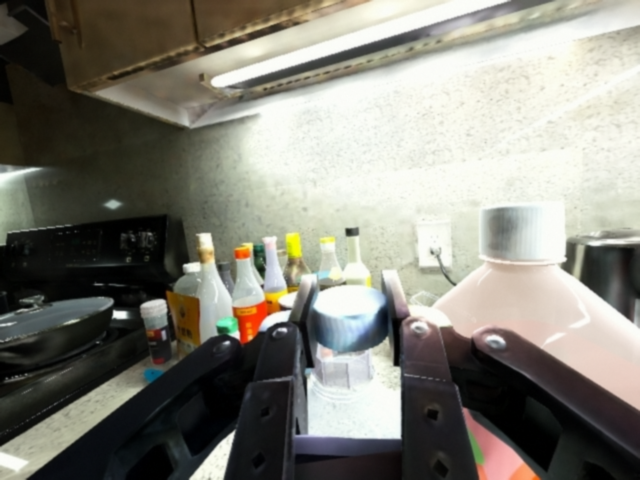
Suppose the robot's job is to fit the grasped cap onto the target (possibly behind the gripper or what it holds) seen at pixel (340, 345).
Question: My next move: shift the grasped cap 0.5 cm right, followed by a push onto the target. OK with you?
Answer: No. That move goes the wrong way. Tilt the grasped cap's rear end 5° farther from the camera, pivoting on its leading end. Move the grasped cap 0.5 cm left. Then guide it straight on.
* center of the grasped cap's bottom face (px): [350, 329]
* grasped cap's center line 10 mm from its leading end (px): [348, 307]
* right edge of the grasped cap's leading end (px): [388, 327]
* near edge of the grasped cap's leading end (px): [353, 352]
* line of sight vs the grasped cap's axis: 59°
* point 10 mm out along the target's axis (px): [338, 323]
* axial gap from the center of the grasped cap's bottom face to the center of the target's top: 0.7 cm
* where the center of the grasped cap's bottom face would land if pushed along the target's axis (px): [351, 344]
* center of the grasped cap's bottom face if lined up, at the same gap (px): [339, 330]
